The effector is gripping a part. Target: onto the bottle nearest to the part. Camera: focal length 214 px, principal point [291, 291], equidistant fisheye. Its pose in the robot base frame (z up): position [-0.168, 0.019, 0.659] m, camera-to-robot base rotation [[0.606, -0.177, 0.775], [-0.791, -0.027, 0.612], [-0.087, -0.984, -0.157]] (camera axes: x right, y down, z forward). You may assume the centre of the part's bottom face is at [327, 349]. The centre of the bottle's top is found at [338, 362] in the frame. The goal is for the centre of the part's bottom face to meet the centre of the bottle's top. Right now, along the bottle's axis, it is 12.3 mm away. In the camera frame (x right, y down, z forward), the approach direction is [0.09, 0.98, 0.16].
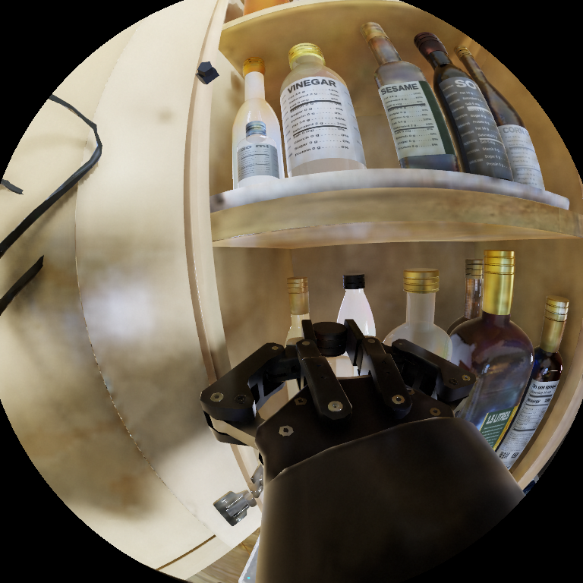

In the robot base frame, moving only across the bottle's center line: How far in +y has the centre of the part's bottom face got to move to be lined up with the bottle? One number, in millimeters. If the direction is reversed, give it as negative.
-8.1
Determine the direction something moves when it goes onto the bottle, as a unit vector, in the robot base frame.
[0.00, 0.00, -1.00]
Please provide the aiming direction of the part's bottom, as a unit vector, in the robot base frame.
[-0.04, 0.08, -1.00]
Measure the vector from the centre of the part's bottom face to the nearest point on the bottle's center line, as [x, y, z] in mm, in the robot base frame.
[3.9, -8.1, 0.0]
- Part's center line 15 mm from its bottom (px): [328, 331]
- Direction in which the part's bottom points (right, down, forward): [0.00, 0.98, 0.18]
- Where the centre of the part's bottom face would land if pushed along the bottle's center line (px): [328, 362]
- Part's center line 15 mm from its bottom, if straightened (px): [326, 331]
